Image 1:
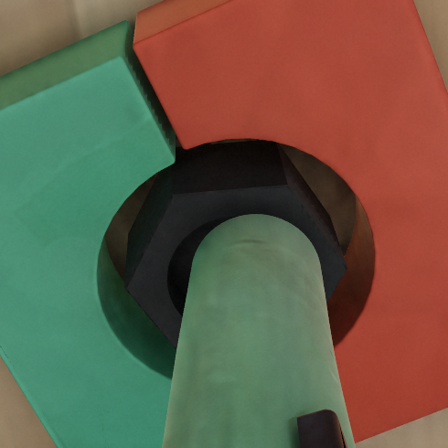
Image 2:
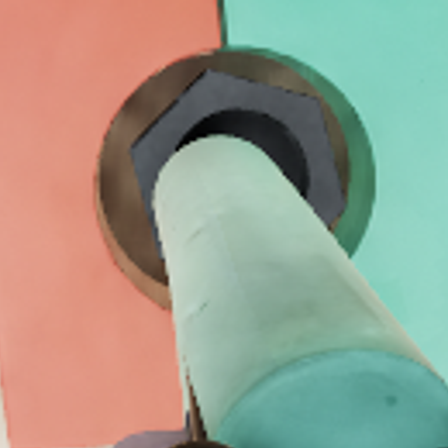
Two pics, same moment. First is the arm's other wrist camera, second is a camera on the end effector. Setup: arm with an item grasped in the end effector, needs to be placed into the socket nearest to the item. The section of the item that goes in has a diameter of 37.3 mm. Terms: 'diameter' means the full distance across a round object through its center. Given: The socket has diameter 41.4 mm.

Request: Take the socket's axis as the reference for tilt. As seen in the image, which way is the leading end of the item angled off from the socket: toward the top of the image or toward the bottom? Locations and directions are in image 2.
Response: top

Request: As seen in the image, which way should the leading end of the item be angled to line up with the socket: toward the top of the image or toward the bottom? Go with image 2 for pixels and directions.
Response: bottom

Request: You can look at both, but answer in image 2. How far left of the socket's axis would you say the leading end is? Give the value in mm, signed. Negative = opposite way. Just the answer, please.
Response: 6.9

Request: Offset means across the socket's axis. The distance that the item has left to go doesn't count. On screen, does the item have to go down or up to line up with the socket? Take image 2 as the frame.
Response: Up

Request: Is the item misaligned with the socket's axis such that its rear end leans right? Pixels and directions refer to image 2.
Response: yes
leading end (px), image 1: (256, 274)
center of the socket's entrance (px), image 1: (236, 278)
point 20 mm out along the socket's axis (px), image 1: (241, 313)
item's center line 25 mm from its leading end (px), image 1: (256, 308)
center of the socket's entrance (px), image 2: (239, 179)
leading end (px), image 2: (219, 199)
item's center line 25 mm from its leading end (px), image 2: (229, 223)
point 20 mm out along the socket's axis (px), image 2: (247, 184)
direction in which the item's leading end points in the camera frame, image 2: [-0.01, -0.26, 0.97]
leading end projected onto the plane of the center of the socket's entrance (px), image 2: (216, 196)
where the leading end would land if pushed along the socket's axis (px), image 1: (253, 257)
